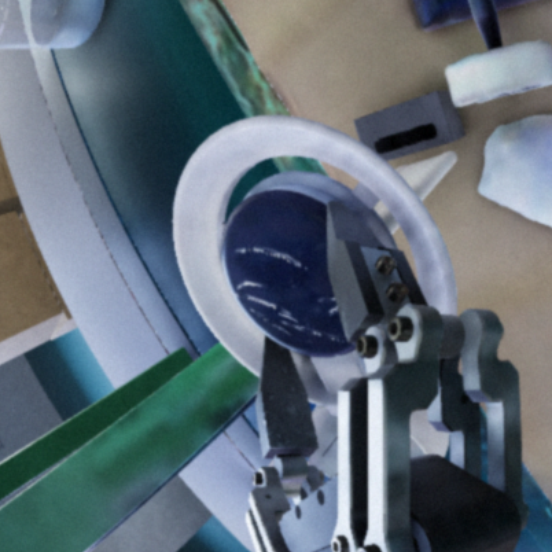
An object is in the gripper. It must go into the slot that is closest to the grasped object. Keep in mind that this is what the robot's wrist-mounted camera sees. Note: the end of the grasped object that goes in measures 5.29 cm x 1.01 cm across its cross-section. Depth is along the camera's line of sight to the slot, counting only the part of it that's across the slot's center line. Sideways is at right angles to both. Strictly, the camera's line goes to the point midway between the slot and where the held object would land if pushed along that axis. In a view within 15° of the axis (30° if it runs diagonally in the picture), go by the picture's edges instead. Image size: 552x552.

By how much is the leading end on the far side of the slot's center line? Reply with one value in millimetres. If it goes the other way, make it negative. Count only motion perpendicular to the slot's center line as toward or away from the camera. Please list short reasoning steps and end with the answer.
Leading end at [426, 164], slot at [404, 138]
Gap along the axis ≈ 1.3 mm
Pushed straight in, it lands at [426, 164]
Its miss has a component of 9.6 px toward the camera
Scale that way ≈ 1.16 px/mm
Offset = 9.6 / 1.16 = 8.3 mm
Final answer: -8.3

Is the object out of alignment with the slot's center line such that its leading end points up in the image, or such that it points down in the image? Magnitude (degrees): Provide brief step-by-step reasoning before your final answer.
Leading end at [426, 164]
50 mm back along its center line: [407, 181]
If it were straight, that would be at [406, 176]
The difference has a component of 5.3 px down in the image
At about 1.44 px/mm, that's 5.3 / 1.44 = 3.7 mm
Its rear end leans asin(3.7 / 50) = 4° that way, so its leading end points up in the image
Final answer: Up, 4°
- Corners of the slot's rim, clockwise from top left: [372, 140], [433, 121], [438, 136], [377, 155]
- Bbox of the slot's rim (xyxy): [372, 121, 438, 155]
